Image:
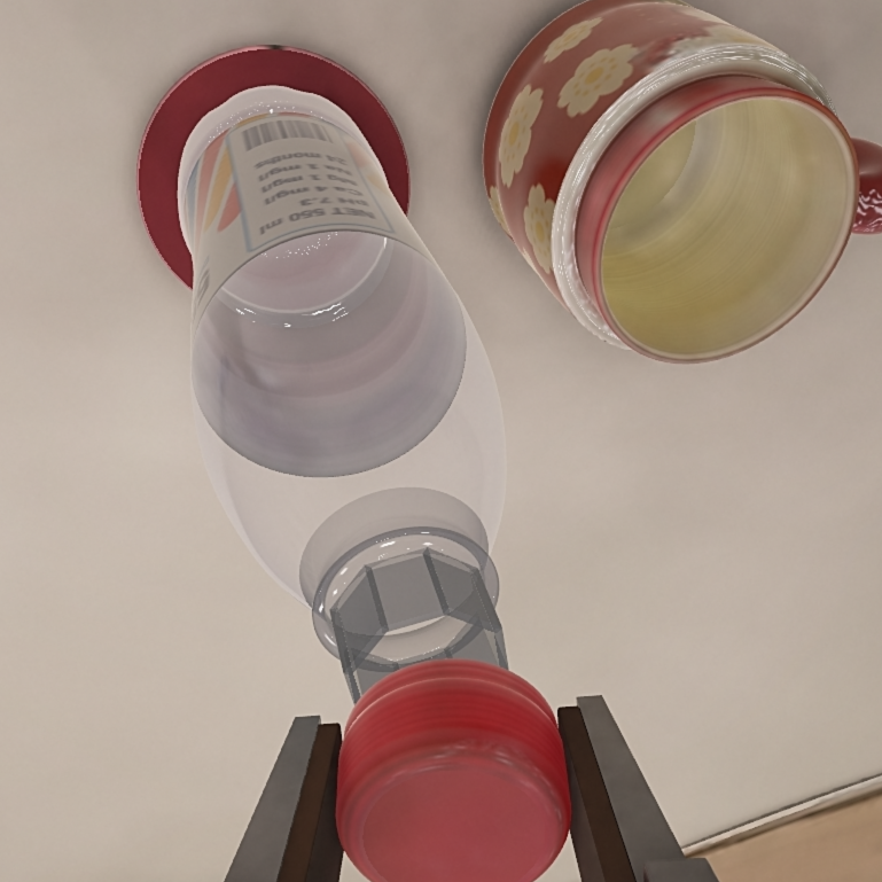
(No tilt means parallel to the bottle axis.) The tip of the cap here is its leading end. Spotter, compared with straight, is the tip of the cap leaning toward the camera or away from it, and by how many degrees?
Away from the camera, 13°
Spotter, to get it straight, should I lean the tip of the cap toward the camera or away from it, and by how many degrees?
Toward the camera, 13°
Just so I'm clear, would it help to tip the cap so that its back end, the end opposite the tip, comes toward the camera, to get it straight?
No
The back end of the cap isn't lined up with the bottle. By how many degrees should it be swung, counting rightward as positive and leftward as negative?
+10°
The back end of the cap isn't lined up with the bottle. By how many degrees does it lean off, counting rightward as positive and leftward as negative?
-10°
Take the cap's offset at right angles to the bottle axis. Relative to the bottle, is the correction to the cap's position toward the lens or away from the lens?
Toward the lens
